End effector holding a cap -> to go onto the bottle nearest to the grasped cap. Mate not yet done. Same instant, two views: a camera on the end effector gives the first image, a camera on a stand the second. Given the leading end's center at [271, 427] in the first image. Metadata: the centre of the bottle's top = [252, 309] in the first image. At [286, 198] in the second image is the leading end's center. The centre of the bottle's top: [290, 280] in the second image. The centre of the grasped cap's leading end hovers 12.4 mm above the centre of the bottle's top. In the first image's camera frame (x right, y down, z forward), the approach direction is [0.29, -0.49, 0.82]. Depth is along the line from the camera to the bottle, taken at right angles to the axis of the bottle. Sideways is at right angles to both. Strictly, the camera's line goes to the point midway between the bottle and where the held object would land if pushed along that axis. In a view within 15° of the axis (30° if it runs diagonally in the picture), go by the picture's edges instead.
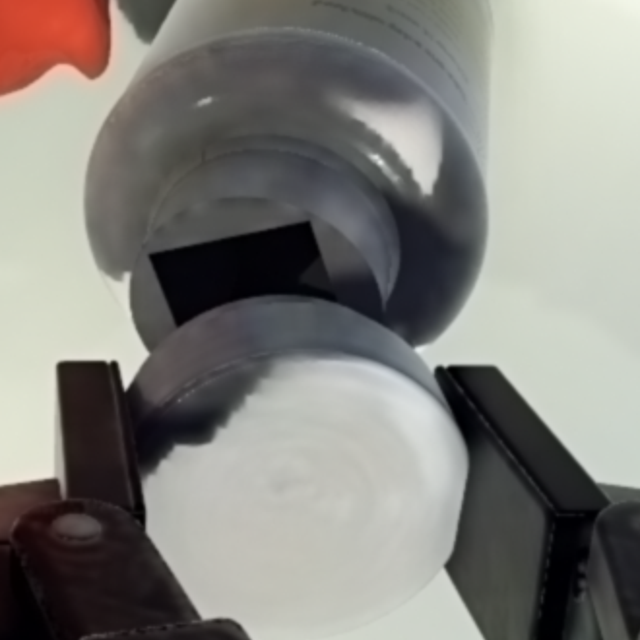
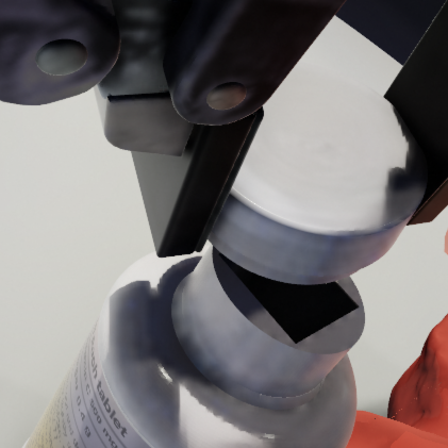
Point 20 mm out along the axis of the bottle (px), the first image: [226, 402]
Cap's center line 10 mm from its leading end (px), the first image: [284, 476]
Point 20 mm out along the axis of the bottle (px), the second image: [349, 204]
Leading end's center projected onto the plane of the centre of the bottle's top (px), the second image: [253, 245]
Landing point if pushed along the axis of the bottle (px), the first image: [284, 369]

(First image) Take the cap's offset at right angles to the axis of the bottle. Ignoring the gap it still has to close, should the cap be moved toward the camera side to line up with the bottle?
Yes

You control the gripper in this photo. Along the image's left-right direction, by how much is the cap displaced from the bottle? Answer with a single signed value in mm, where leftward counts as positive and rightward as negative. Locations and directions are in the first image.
-5.7 mm

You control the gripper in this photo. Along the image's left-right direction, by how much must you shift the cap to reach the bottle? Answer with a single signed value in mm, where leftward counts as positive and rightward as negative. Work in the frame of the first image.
+5.7 mm

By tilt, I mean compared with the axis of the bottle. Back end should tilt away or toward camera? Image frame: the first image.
away

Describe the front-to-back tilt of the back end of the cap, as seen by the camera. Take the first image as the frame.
Leaning toward the camera

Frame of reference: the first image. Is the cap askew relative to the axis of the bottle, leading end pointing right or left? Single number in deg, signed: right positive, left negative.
-16

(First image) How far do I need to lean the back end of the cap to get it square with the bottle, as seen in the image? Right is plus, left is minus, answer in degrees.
-16°
